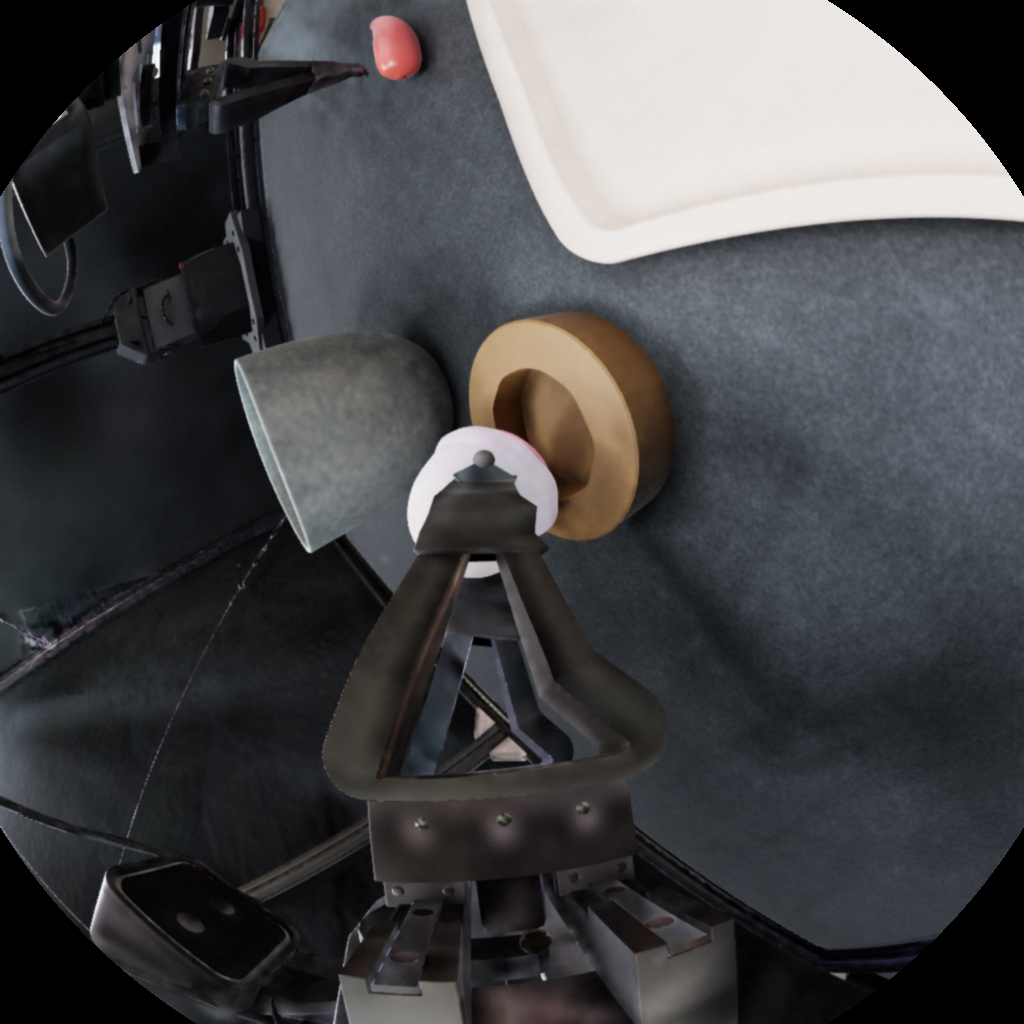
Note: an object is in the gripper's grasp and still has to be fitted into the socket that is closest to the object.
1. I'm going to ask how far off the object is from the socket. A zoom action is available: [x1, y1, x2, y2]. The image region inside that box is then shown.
[400, 340, 660, 600]
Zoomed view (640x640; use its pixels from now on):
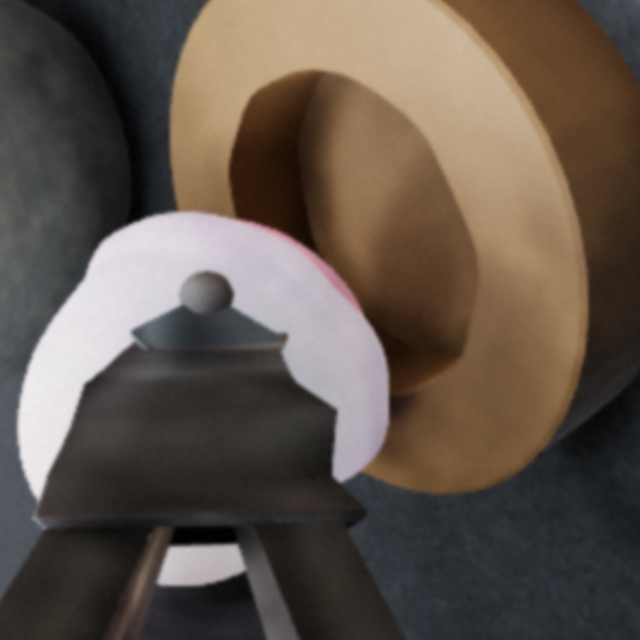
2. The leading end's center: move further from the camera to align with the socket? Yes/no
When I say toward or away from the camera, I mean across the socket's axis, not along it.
No
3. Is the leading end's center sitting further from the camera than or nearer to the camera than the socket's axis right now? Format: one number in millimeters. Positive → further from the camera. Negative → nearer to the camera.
11.5
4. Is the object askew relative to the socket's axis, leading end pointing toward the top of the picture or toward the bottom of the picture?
Up
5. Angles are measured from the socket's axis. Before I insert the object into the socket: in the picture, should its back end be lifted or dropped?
Lifted
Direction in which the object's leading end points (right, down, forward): [0.47, -0.71, 0.53]
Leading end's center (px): (268, 307)
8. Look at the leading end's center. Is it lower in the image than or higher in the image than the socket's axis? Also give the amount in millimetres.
4.3 mm lower
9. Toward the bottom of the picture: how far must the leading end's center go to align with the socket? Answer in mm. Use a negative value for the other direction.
-4.3
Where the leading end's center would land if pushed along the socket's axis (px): (309, 287)
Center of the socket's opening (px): (340, 239)
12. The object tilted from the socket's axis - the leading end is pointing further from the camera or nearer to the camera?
Further
